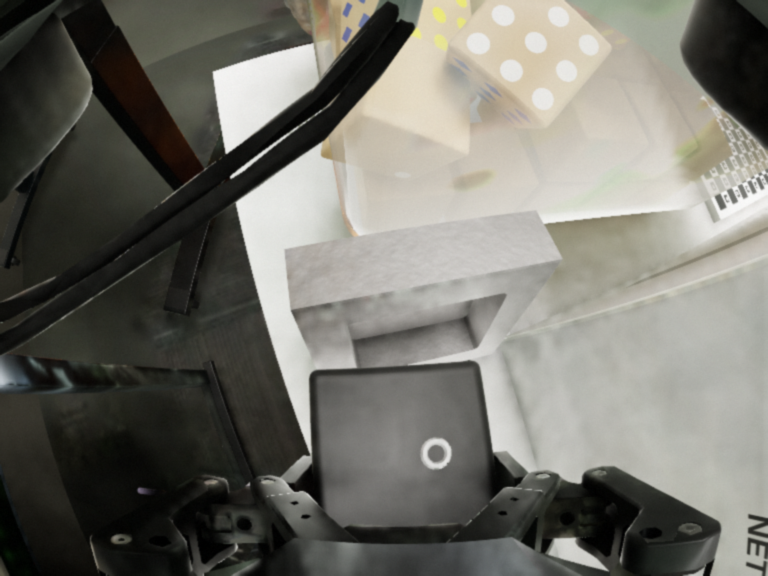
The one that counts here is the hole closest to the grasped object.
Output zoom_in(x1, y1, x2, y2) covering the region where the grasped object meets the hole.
zoom_in(140, 146, 570, 576)
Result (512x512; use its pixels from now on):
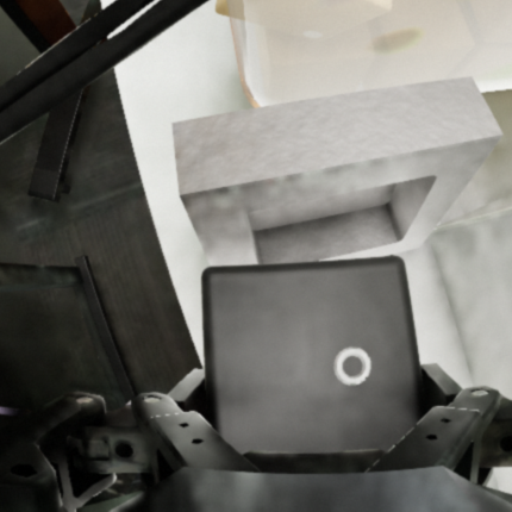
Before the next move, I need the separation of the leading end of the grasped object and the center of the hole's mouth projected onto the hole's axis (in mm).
17.6 mm
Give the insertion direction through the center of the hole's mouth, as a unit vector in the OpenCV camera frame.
[-0.22, -0.85, 0.49]
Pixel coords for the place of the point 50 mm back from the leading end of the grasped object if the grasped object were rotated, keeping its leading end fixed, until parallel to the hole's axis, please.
(324, 398)
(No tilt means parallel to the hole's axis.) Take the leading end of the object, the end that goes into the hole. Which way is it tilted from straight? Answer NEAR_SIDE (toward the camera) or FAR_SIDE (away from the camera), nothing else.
NEAR_SIDE
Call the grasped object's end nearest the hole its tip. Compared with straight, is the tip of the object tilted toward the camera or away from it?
The tip is tilted 2° toward the camera.
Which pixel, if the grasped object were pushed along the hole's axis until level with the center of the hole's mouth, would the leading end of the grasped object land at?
(287, 244)
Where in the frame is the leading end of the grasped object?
(296, 282)
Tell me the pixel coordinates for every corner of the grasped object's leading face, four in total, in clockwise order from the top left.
(203, 264), (411, 252), (357, 292), (208, 301)
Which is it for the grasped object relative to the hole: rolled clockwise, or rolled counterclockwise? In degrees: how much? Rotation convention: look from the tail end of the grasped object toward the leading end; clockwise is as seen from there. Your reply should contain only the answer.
clockwise, 7 degrees
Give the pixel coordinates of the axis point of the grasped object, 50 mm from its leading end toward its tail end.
(308, 400)
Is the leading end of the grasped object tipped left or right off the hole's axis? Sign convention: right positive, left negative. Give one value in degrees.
+8
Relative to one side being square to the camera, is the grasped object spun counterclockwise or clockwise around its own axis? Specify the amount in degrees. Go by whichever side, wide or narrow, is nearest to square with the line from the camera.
clockwise, 11 degrees
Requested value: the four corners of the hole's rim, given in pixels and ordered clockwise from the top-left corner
(244, 212), (445, 172), (400, 241), (254, 273)
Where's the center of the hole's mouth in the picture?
(338, 230)
